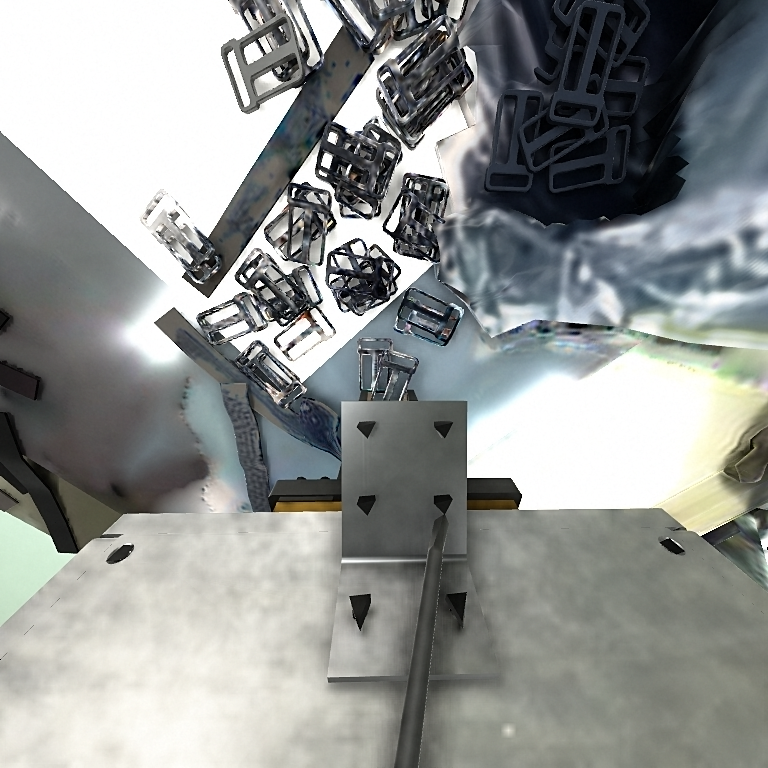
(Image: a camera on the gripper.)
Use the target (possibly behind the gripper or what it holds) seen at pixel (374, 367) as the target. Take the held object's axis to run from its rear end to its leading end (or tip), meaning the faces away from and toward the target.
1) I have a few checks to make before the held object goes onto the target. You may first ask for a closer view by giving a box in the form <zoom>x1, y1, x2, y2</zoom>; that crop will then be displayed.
<zoom>330, 320, 450, 440</zoom>
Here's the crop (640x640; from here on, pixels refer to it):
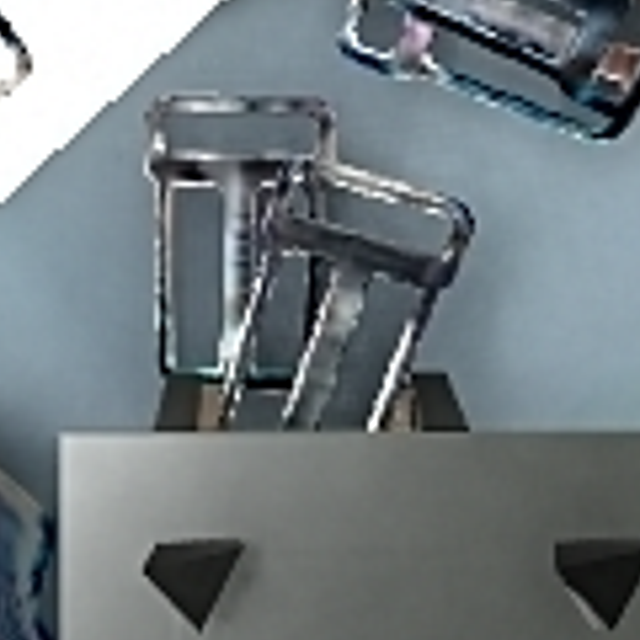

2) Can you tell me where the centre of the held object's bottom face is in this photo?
(332, 326)

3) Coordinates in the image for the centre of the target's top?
(238, 250)

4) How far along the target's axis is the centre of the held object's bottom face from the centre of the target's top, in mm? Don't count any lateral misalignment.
10.4 mm

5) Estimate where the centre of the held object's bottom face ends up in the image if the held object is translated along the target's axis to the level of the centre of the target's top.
(327, 299)

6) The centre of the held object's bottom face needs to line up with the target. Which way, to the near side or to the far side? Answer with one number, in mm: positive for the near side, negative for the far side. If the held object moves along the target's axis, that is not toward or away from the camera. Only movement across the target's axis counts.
6.8

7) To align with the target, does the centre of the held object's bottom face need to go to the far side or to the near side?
Near side

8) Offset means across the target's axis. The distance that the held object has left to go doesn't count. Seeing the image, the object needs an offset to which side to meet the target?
The left
